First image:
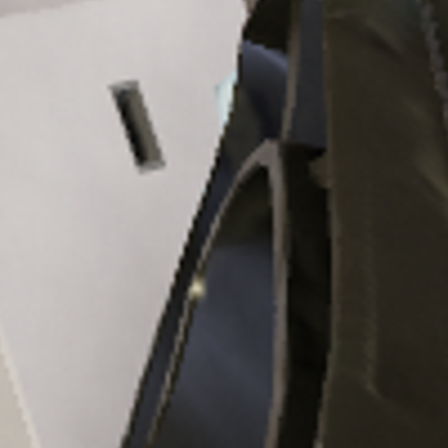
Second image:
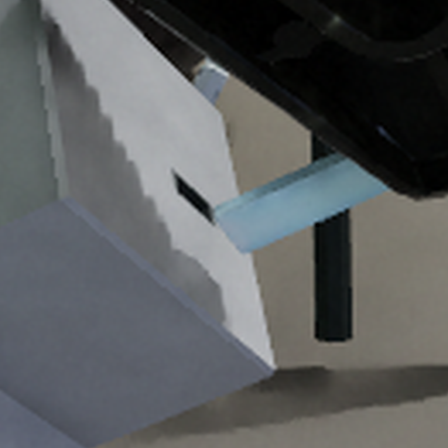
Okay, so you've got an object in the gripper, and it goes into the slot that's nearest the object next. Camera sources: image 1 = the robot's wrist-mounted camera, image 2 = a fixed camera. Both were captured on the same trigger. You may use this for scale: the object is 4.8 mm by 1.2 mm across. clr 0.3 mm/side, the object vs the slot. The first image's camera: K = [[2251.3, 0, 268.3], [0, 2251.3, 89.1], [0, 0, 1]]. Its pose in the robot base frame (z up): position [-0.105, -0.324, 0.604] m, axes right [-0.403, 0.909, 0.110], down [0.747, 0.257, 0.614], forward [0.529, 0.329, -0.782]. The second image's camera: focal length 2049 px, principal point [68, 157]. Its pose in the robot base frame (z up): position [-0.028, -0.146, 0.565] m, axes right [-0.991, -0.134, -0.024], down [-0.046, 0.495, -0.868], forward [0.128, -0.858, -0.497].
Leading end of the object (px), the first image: [226, 119]
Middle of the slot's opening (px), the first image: [137, 126]
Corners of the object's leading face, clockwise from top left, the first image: [212, 87], [228, 86], [239, 152], [224, 153]
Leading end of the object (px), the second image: [225, 232]
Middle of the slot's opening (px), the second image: [193, 198]
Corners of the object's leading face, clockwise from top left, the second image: [209, 208], [240, 244], [242, 256], [210, 219]
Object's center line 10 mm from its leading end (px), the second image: [346, 179]
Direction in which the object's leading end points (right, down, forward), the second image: [-0.84, 0.40, 0.36]
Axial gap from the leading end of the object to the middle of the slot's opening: 3 mm
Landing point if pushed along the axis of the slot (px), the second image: [194, 245]
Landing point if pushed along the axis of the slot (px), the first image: [211, 132]

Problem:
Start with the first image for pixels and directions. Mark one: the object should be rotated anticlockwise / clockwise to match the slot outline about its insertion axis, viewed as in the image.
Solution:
anticlockwise
